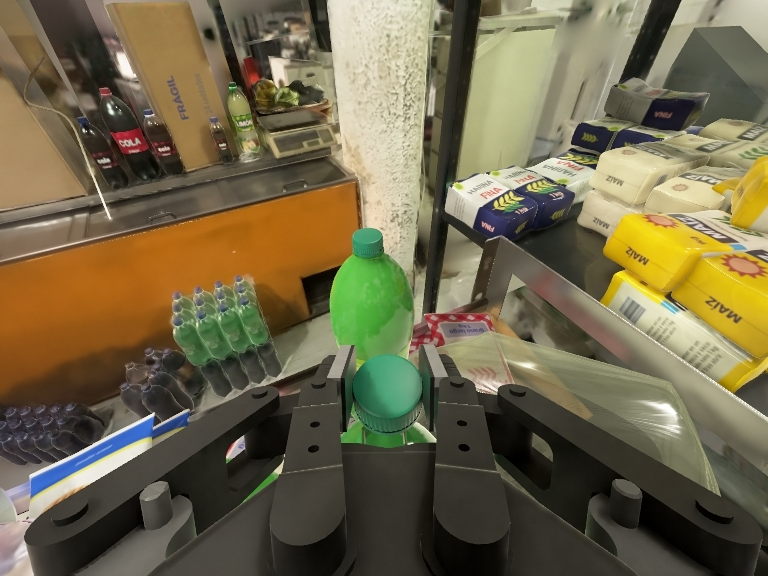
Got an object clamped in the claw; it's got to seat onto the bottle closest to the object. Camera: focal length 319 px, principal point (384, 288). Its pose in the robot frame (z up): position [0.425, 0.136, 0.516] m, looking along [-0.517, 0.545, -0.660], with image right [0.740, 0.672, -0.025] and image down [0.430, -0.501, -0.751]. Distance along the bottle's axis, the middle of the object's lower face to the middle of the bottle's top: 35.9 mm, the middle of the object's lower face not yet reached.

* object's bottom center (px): (388, 400)
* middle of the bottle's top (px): (384, 435)
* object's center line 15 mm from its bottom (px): (387, 384)
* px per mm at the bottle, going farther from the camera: 1.9
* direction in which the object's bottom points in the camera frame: [0.02, 0.71, 0.71]
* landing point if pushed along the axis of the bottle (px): (389, 435)

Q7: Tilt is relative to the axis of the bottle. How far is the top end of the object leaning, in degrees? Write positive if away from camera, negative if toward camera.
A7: -4°

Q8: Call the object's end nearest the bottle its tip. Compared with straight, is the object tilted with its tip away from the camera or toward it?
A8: It's tilted with its tip away from the camera.

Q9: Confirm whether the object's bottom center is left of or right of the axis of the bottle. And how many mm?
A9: right, 2.7 mm

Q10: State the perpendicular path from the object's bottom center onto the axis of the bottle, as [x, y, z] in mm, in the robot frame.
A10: [-1.9, -2.0, 0.0]

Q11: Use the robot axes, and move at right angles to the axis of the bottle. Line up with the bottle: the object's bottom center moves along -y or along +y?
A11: -y

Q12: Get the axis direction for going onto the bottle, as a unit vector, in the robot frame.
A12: [0.00, 0.00, -1.00]
